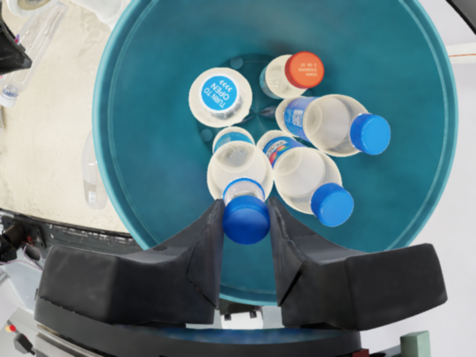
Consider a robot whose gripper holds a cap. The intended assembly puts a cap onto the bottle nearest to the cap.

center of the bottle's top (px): (245, 206)
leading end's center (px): (246, 216)
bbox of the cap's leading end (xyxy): [223, 195, 269, 236]
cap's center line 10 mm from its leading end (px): (246, 223)
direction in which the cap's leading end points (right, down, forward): [0.03, -0.29, 0.96]
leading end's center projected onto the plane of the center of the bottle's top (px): (245, 213)
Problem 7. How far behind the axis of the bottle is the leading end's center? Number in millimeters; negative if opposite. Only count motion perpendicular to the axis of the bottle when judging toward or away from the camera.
5.3
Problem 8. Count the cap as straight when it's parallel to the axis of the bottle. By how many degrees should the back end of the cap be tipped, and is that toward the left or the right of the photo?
5°, toward the right.
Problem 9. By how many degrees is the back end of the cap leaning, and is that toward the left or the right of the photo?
5°, toward the left.
